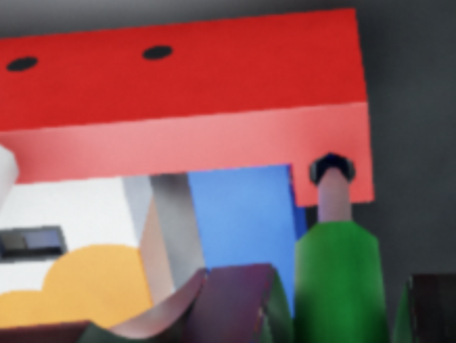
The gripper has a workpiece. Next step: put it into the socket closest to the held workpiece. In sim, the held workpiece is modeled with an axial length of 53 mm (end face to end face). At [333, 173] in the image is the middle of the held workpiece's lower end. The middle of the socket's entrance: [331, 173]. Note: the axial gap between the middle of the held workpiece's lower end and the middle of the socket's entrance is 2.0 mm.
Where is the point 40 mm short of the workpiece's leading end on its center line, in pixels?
[340, 318]

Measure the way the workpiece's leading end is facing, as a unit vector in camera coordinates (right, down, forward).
[0.01, -0.47, 0.88]

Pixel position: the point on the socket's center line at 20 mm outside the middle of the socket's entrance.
[335, 240]

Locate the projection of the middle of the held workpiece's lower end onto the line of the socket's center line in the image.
[332, 179]

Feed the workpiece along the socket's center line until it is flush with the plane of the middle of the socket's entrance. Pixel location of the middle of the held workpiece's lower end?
[332, 166]

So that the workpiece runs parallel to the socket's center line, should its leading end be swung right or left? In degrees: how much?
0°

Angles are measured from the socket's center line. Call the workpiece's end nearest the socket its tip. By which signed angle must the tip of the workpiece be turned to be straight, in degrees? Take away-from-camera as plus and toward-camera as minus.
-3°

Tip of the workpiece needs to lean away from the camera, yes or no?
No

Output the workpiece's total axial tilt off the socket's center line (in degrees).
3°
